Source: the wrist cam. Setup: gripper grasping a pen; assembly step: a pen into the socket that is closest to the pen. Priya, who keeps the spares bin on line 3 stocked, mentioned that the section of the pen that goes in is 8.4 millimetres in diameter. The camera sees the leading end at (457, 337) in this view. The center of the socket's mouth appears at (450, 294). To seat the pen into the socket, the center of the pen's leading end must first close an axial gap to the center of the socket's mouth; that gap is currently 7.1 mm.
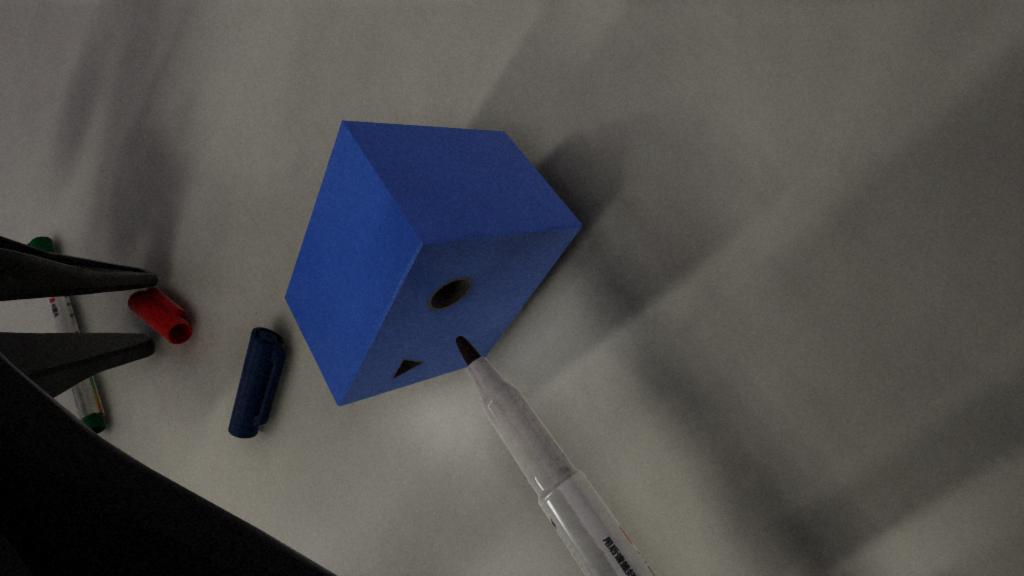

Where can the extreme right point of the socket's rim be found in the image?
(468, 282)
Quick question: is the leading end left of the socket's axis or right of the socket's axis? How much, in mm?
left, 3.5 mm
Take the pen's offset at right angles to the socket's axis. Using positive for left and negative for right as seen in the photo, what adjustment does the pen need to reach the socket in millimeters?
-3.5 mm
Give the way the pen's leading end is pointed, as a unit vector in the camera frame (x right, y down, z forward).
[-0.57, -0.75, 0.34]
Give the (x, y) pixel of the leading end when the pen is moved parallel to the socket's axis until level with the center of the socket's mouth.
(441, 311)
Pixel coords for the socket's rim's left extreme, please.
(431, 305)
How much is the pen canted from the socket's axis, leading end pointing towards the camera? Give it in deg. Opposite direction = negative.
+4
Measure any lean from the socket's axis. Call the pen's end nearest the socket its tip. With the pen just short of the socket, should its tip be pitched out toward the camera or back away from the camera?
Back away from the camera
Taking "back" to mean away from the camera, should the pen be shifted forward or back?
forward
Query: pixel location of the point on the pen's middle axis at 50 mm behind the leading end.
(605, 553)
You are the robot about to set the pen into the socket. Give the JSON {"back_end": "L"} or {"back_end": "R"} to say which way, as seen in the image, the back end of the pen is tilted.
{"back_end": "R"}
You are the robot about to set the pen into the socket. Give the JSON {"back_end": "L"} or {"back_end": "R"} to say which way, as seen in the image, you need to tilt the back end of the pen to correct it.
{"back_end": "L"}
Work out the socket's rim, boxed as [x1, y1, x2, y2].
[431, 279, 469, 308]
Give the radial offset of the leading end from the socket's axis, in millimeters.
5.9 mm
